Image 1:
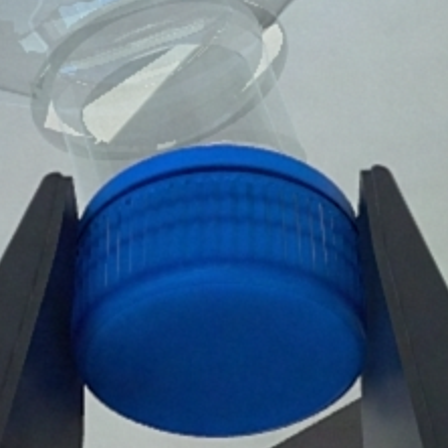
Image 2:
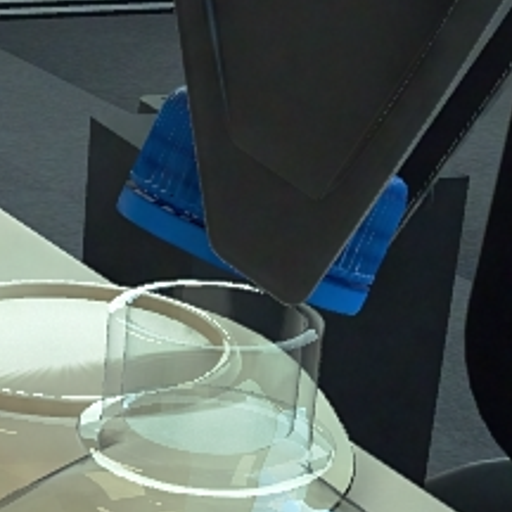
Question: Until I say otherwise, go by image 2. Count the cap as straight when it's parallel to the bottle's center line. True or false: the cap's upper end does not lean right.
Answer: false
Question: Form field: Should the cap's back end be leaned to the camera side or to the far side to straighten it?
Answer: The back end should be leaned 11.2° to the camera side.
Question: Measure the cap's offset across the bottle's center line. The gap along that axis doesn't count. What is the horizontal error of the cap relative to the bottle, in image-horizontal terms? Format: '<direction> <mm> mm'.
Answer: right 2 mm
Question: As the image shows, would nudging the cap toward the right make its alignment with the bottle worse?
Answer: Yes
